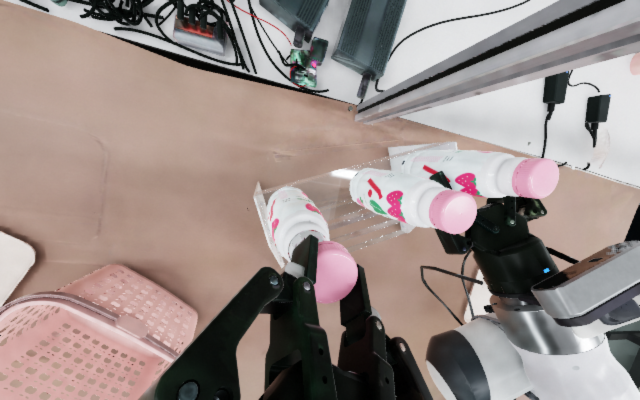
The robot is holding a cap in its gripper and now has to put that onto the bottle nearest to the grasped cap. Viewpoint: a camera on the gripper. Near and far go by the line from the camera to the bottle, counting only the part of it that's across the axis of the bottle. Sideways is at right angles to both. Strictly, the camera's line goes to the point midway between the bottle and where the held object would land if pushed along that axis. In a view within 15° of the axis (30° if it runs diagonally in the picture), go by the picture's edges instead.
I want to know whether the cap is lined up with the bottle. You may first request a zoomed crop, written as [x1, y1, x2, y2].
[270, 220, 370, 320]
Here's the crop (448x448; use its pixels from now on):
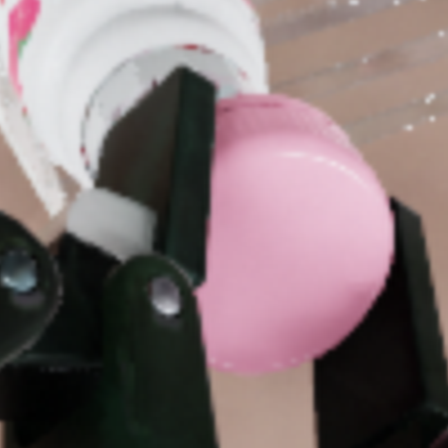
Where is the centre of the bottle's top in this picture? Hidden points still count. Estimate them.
x=187, y=161
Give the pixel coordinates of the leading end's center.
x=245, y=208
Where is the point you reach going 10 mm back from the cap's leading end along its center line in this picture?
x=262, y=241
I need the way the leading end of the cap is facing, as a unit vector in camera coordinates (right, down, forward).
[-0.23, -0.22, 0.95]
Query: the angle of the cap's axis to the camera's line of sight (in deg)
33
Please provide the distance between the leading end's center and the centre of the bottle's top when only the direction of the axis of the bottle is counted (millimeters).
17.8
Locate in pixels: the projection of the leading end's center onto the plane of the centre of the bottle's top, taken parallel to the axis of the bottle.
x=220, y=162
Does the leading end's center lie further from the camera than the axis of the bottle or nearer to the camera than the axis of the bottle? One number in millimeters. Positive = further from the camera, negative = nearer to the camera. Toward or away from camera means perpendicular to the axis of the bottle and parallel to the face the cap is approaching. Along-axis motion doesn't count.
3.4
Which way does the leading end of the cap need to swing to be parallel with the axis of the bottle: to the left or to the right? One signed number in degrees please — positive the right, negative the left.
-1
